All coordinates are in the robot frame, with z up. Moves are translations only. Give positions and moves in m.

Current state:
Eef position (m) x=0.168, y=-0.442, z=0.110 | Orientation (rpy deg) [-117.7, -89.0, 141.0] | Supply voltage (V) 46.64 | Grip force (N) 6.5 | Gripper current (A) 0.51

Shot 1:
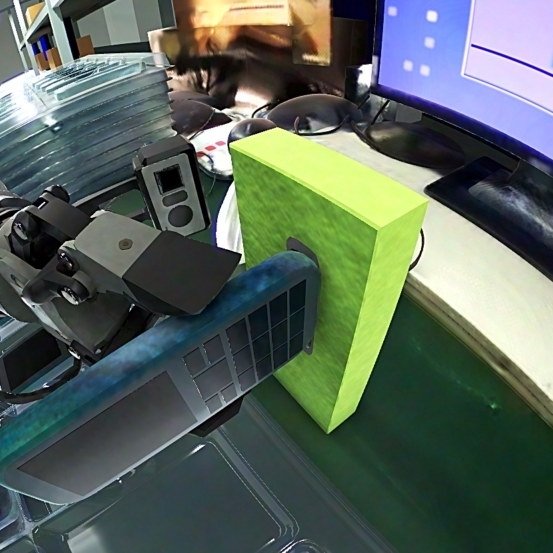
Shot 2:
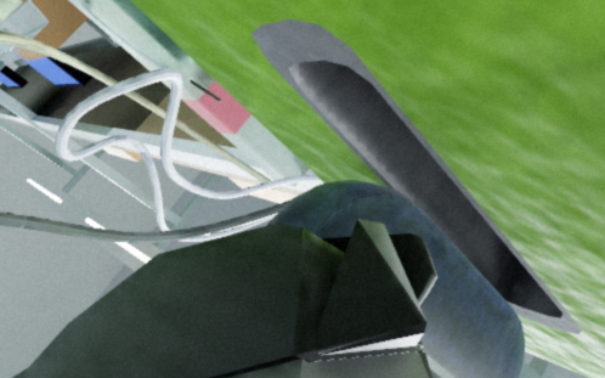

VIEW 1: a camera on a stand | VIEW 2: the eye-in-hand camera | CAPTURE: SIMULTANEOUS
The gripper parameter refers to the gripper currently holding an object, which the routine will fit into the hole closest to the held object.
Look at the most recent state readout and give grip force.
6.5 N
